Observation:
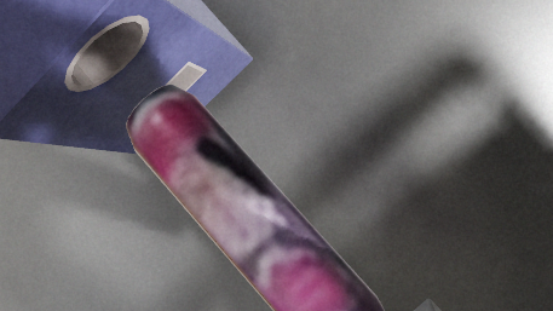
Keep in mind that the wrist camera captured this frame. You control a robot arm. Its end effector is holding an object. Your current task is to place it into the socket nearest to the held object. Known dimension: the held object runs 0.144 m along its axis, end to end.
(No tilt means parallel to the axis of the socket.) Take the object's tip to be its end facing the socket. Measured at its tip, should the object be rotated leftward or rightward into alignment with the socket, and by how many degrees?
Rightward, 2°

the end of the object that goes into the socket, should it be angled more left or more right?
right

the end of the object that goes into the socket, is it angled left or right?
left
